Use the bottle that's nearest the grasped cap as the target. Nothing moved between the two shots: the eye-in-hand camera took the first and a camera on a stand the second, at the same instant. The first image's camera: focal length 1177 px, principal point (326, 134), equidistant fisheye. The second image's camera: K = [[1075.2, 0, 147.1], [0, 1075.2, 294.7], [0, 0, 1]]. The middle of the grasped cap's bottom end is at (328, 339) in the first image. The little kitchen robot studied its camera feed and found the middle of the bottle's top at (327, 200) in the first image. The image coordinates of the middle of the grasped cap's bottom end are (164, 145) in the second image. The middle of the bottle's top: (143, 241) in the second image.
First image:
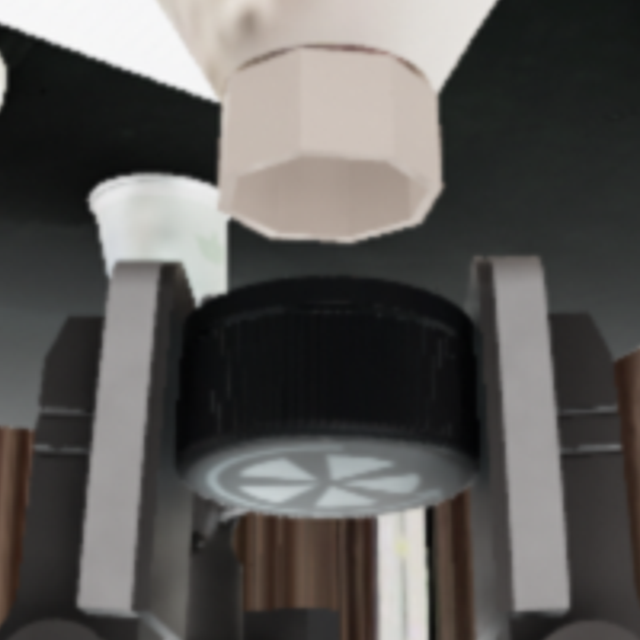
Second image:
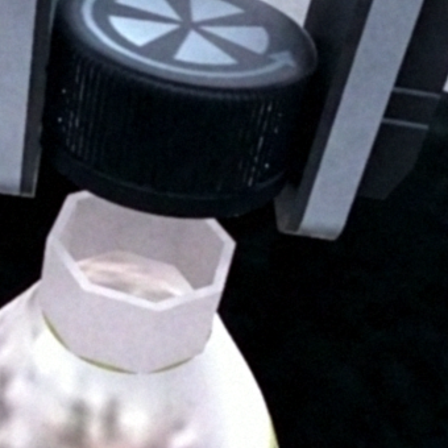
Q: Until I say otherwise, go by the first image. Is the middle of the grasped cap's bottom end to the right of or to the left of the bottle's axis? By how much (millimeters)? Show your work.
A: Leading end at (328, 339), bottle at (327, 200)
Gap along the axis ≈ 16.4 mm
Pushed straight on, it lands at (327, 200)
Its miss has a component of 0.2 px left
Scale that way ≈ 8.86 px/mm
Offset = 0.2 / 8.86 = 0.0 mm
Answer: 0.0 mm

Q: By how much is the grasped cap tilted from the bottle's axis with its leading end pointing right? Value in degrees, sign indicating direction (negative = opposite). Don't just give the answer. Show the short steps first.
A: Leading end at (328, 339)
10 mm back along its center line: (328, 427)
If it were straight, that would be at (329, 430)
The difference has a component of 0.8 px left
At about 9.58 px/mm, that's 0.8 / 9.58 = 0.1 mm
Its rear end leans asin(0.1 / 10) = 1° that way, so its leading end points right
Answer: 1

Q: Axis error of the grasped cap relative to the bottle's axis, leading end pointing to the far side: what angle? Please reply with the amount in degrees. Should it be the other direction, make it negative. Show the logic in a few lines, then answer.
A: Leading end at (328, 339)
10 mm back along its center line: (328, 427)
If it were straight, that would be at (329, 430)
The difference has a component of 2.3 px to the near side
At about 2.13 px/mm, that's 2.3 / 2.13 = 1.1 mm
Its rear end leans asin(1.1 / 10) = 6° that way, so its leading end points to the far side
Answer: 6

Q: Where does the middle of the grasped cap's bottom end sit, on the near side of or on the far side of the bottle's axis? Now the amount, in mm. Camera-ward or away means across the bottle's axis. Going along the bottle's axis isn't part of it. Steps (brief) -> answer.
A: The first image: leading end at (328, 339), bottle at (327, 200)
The second image: leading end at (164, 145), bottle at (143, 241)
Let g be the gap along the axis, d the offset away from the first image's camera, and s the offset to the right in the first image
s ≈ 0.0 mm
In the first image it looks 15.1 mm out along the axis: 0.91 g + 0.41 d = 15.1
In the second image it looks 12.2 mm out along the axis: 0.75 g - 0.66 d + 0.05 s = 12.2
Solving: g = 16.5 mm, d = 0.2 mm
Answer: Far side, 0.2 mm
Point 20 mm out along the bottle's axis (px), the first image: (328, 371)
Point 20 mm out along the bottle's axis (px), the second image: (170, 121)
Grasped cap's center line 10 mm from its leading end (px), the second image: (179, 73)
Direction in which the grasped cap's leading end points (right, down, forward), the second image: [-0.17, 0.77, 0.62]
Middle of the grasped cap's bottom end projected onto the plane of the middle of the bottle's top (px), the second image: (142, 242)

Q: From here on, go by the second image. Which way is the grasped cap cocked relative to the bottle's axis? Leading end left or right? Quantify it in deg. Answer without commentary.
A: Right, 1°

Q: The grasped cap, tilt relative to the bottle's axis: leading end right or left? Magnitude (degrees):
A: Right, 1°
